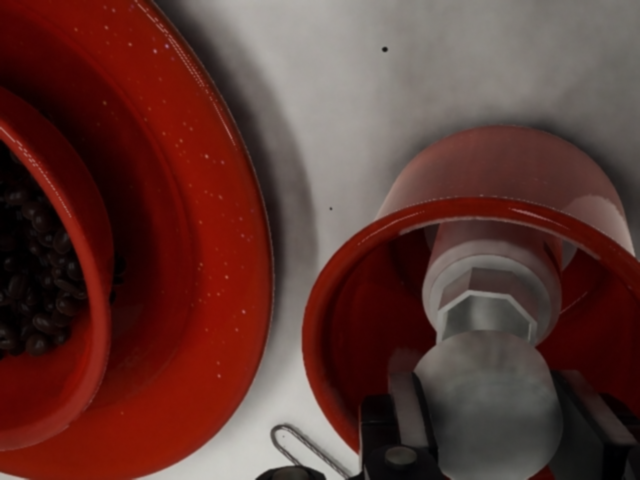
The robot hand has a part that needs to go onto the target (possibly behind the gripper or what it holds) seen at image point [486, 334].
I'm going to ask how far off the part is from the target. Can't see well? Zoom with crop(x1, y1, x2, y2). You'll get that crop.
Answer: crop(370, 220, 600, 450)
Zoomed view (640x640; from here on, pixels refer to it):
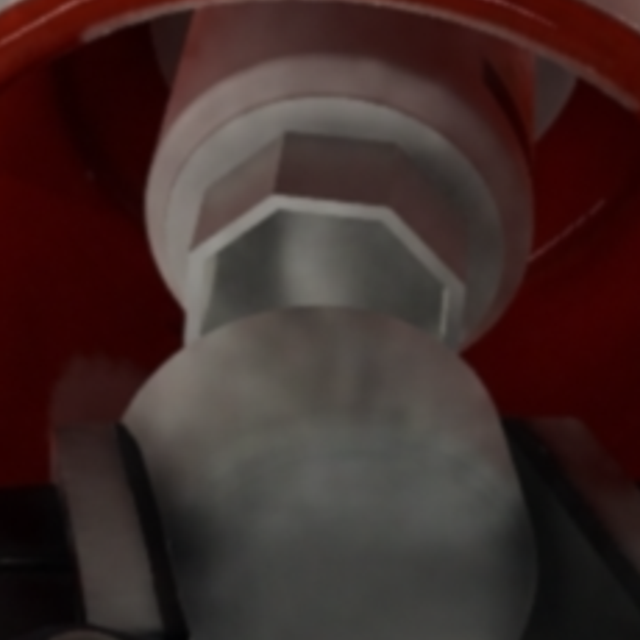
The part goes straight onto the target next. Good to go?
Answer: Not yet. Swing the part's back end 15 degrees to the left and 4 degrees further from the camera, pivoting on its leading end. Then push it straight on.
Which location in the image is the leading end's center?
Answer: (305, 478)
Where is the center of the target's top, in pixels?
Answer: (323, 318)
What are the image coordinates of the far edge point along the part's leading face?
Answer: (286, 639)
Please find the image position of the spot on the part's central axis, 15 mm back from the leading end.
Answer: (341, 595)
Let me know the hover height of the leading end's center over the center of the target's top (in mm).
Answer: 24 mm
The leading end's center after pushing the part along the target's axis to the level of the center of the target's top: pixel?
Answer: (327, 315)
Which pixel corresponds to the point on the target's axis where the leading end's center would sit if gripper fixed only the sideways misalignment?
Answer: (300, 481)
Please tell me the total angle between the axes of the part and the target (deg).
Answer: 15 degrees
